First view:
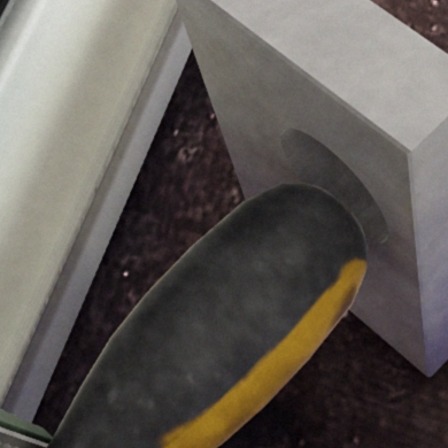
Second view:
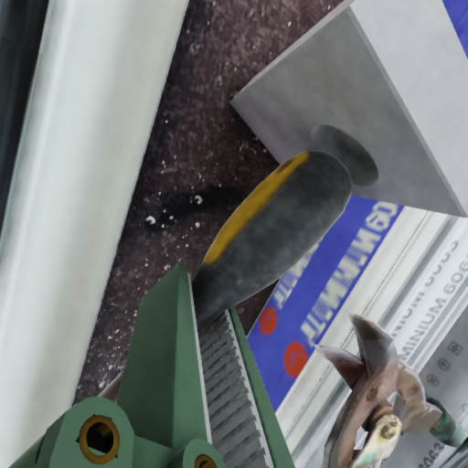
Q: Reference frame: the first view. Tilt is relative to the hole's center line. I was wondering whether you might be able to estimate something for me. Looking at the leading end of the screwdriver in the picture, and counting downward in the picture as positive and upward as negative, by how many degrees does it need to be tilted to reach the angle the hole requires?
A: +3°

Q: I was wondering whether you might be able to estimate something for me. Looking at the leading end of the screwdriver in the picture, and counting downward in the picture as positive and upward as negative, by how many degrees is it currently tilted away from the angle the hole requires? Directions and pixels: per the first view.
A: -3°

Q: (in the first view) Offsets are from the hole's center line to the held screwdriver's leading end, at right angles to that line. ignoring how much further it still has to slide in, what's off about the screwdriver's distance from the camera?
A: it's too far

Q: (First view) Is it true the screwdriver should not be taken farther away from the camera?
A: Yes

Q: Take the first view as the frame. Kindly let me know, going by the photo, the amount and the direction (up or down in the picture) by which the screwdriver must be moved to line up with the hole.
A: Up, 4.1 mm

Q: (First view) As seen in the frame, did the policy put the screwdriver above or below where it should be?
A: Below
